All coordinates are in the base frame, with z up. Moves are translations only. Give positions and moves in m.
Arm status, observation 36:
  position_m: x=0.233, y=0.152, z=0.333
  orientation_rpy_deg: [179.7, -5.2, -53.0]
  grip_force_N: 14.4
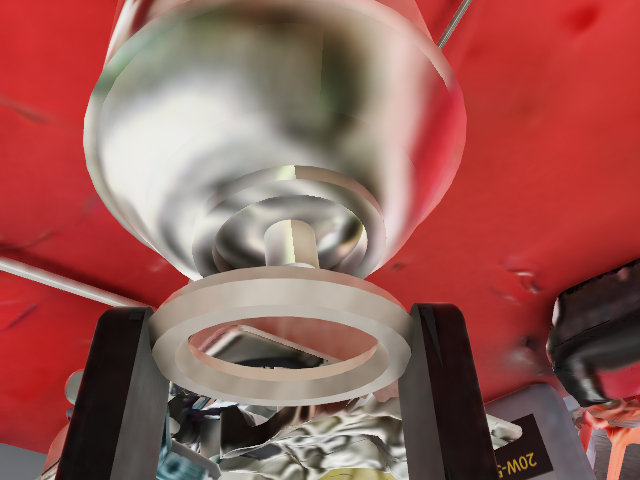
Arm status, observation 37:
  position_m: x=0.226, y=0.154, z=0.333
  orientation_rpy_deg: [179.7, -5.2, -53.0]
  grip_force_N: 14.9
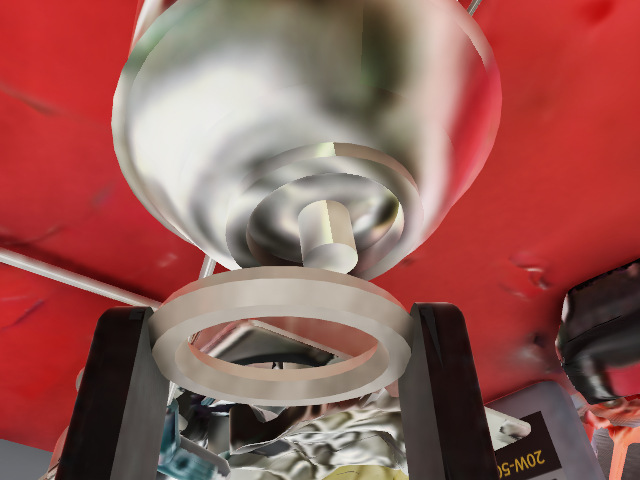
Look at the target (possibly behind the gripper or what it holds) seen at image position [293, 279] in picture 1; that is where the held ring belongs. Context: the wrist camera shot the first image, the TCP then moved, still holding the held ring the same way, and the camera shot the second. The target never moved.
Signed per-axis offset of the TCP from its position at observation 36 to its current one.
x=-0.007, y=0.002, z=0.000
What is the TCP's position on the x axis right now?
0.226
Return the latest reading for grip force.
14.9 N
